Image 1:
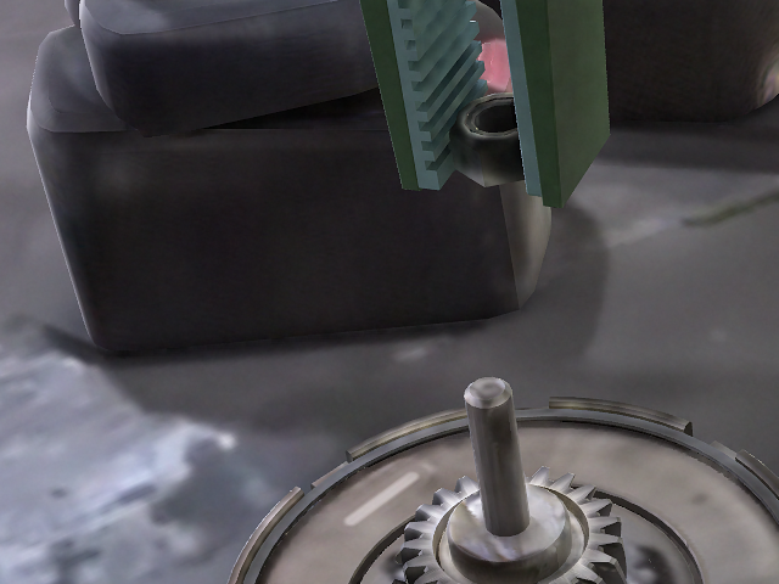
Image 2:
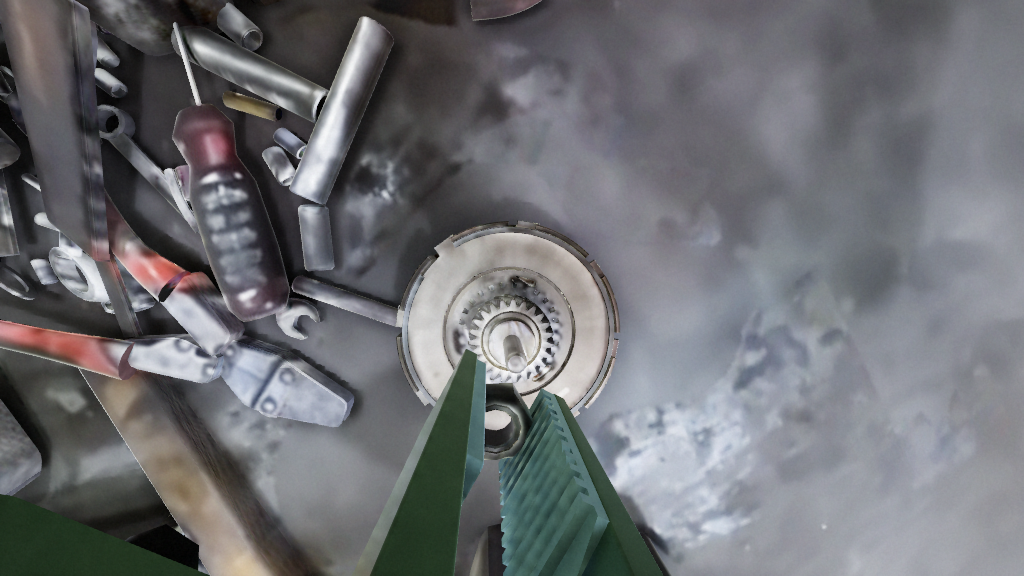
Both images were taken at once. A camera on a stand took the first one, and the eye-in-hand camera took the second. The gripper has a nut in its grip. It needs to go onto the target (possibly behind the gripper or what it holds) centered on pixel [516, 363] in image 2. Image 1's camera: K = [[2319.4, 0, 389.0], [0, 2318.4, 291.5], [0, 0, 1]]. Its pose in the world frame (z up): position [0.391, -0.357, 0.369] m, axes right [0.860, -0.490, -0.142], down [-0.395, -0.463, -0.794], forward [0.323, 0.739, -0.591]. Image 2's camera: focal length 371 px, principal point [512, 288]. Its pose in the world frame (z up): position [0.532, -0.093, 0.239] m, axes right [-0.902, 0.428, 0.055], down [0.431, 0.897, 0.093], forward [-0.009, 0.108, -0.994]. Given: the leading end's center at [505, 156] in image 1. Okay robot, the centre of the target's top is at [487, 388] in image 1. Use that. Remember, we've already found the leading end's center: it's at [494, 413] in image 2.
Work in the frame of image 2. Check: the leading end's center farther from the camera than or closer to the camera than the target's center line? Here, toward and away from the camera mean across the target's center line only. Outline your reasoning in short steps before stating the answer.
Image 2: leading end at [494, 413], target at [516, 363]
Image 1: leading end at [505, 156], target at [487, 388]
Let g be the gap along the axis, d the offset away from image 2's camera, and s the offset to the right in image 2
s ≈ -9.0 mm
In image 2 it looks 11.5 mm out along the axis: 0.3 g + 0.95 d + 0.09 s = 11.5
In image 1 it looks 39.8 mm out along the axis: 0.78 g + 0.62 d - 0.08 s = 39.8
Solving: g = 53.1 mm, d = -3.8 mm
So: Closer

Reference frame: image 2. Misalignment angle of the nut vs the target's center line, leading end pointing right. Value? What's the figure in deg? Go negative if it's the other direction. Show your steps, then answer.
Leading end at [494, 413]
10 mm back along its center line: [495, 432]
If it were straight, that would be at [495, 431]
The difference has a component of 0.4 px right
At about 4.19 px/mm, that's 0.4 / 4.19 = 0.1 mm
Its back end leans asin(0.1 / 10) = 1° that way, so its leading end points left
So: -1
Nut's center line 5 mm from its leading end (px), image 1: [502, 132]
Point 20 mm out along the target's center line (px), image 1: [474, 305]
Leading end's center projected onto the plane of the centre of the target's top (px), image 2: [493, 357]
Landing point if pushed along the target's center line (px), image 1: [537, 389]

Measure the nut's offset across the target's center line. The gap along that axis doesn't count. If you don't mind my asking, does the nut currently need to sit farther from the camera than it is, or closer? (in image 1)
farther
